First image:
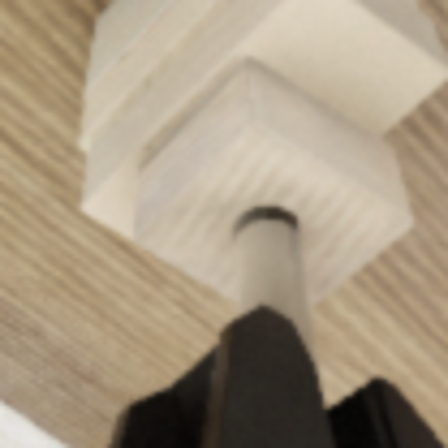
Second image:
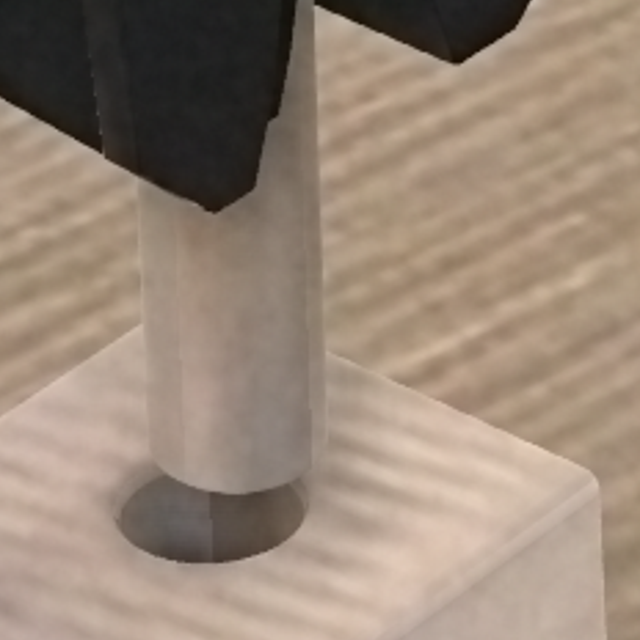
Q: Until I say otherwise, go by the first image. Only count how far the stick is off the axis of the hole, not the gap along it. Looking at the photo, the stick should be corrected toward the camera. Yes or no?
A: No
